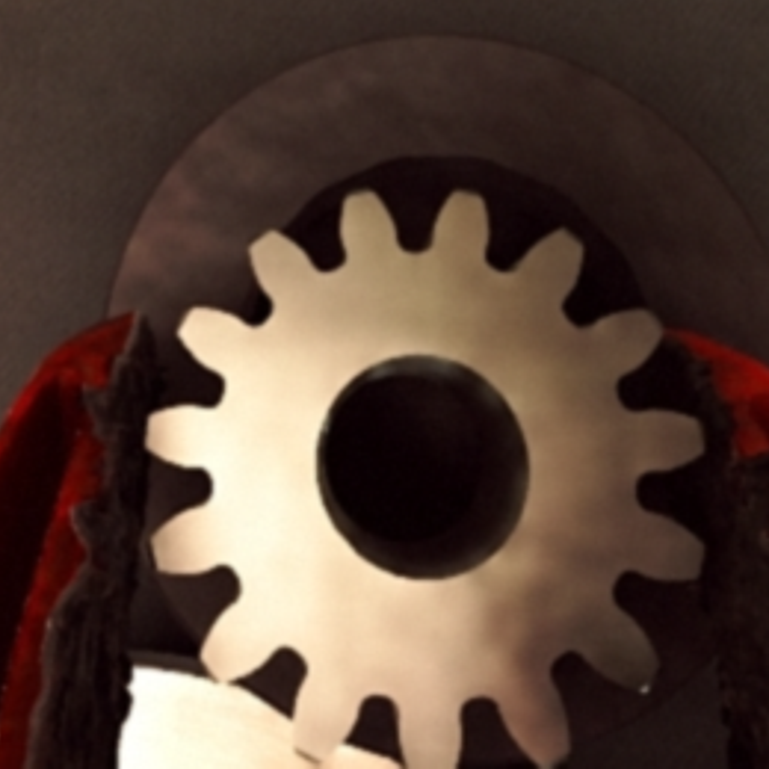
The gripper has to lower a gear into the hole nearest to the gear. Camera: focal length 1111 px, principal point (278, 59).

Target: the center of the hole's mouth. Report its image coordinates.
(446, 363)
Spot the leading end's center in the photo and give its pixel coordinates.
(402, 456)
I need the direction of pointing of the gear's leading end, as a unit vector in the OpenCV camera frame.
[0.05, 0.32, 0.95]
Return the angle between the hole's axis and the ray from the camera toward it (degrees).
7°
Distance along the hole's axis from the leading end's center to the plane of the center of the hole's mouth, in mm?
Hard to tell from nearly end-on: roughly 2 to 15 mm. A look from the side would settle it.
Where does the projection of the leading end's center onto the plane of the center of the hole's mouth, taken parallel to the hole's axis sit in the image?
(399, 455)
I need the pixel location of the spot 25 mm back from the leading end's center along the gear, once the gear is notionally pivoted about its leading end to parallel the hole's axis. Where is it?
(427, 468)
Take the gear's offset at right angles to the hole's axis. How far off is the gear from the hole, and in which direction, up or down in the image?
8.7 mm down
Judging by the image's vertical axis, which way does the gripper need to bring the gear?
Up
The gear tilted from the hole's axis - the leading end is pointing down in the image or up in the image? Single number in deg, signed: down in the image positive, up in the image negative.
1
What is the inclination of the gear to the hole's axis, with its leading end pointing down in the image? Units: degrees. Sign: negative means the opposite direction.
1
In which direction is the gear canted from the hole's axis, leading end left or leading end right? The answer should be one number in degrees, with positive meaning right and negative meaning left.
1
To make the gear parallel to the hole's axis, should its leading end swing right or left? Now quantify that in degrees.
Left, 1°
